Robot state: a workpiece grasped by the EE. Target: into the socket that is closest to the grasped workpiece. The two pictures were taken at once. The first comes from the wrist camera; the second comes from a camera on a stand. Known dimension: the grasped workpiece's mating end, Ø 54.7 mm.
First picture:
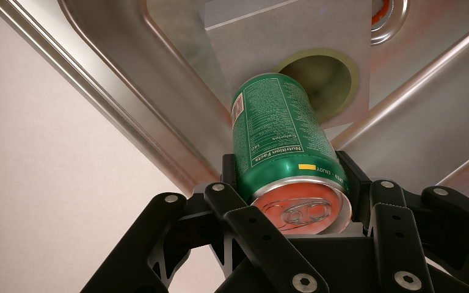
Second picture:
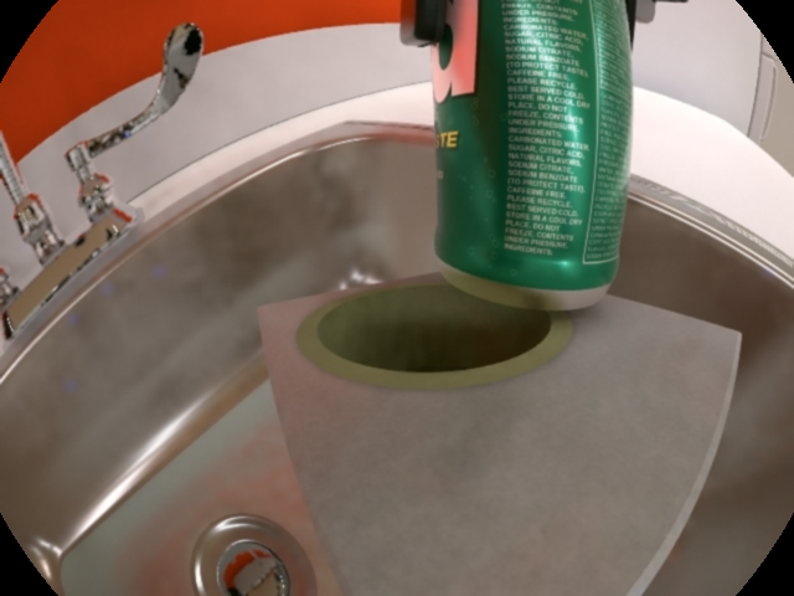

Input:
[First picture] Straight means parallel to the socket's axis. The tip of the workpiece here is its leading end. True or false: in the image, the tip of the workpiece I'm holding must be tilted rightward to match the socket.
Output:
True
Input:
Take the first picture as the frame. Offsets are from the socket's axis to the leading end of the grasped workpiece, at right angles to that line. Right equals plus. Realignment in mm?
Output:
30.2 mm
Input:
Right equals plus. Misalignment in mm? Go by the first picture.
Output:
-30.2 mm
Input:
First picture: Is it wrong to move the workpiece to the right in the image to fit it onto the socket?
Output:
No
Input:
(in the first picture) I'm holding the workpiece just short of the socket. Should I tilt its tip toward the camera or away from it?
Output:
Toward the camera.
